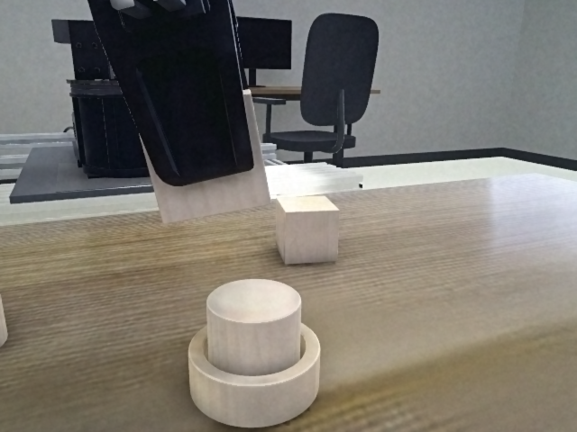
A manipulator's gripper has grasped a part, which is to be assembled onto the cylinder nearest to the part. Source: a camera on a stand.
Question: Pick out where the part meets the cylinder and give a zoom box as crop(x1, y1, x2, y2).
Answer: crop(40, 122, 350, 432)
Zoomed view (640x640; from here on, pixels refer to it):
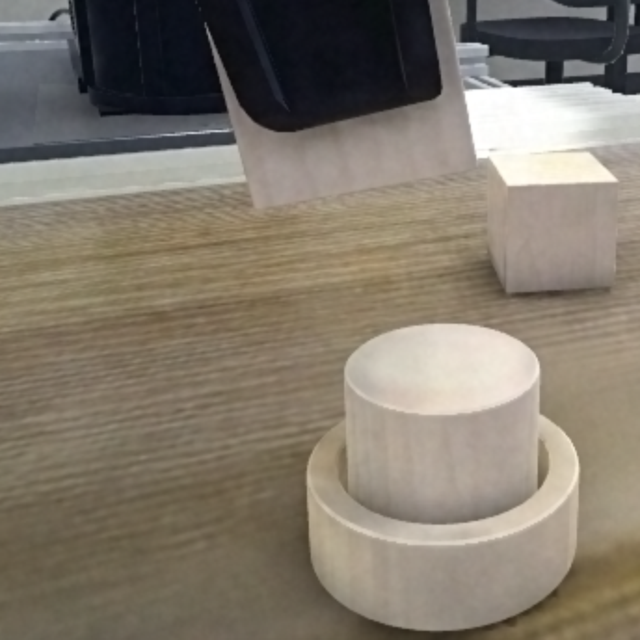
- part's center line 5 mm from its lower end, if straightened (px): [371, 126]
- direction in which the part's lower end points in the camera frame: [0.16, 0.94, 0.31]
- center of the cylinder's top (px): [442, 362]
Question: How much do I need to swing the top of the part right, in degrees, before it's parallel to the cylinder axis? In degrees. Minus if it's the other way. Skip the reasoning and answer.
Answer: +10
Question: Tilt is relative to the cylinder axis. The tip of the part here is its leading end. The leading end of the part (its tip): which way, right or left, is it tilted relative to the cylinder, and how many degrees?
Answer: Right, 10°
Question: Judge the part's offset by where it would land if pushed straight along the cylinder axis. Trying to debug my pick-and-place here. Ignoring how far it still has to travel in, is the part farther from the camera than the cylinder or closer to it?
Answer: Farther
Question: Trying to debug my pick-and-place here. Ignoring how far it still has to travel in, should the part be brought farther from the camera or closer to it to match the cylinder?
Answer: Closer
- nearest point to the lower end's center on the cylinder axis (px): [441, 167]
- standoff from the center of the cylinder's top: 30 mm
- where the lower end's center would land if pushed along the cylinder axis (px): [378, 352]
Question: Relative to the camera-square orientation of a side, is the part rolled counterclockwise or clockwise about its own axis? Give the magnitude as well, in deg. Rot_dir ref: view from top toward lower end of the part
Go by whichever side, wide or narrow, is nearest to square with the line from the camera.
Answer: 6° clockwise
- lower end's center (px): [372, 160]
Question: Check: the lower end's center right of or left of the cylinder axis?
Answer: left
